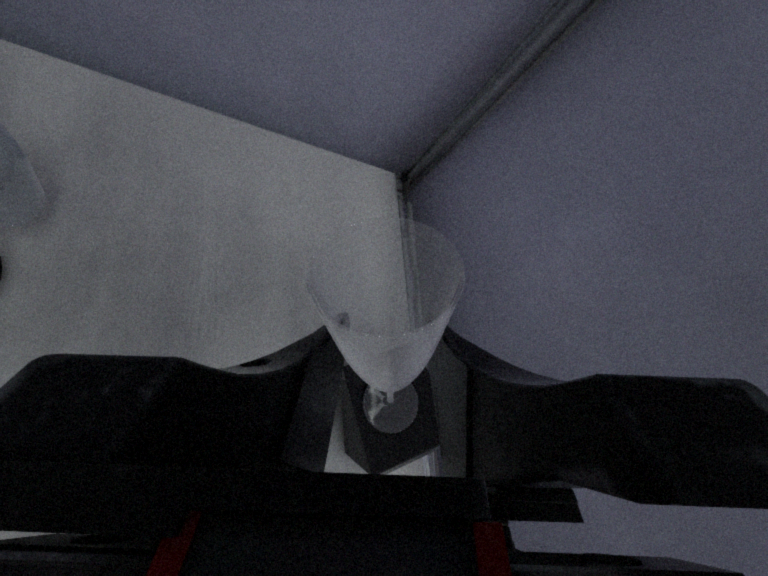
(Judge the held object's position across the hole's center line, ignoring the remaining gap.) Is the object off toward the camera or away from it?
toward

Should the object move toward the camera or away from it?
away

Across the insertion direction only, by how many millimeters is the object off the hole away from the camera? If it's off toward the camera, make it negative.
-9 mm

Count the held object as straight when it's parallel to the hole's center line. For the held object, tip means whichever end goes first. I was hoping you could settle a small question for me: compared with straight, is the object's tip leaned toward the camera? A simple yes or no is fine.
No

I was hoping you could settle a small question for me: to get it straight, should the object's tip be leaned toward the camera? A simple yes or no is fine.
Yes
